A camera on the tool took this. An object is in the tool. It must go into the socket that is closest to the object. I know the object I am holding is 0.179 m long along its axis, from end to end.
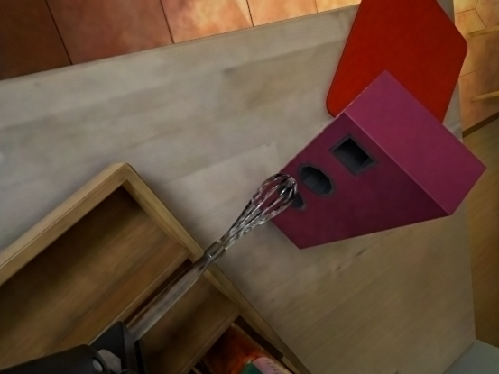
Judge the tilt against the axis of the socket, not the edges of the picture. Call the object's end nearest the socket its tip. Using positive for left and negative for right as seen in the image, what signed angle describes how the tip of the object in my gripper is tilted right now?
-2°

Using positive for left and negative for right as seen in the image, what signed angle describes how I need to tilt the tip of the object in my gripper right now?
2°

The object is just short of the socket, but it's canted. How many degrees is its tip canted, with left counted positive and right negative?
-2°

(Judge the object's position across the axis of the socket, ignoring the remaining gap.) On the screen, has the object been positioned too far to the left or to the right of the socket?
It has been positioned too far to the left.

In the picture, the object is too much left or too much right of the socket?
Too much left

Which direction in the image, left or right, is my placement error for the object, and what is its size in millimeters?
Left, 10.2 mm

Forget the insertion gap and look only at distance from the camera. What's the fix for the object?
Move it away from the camera.
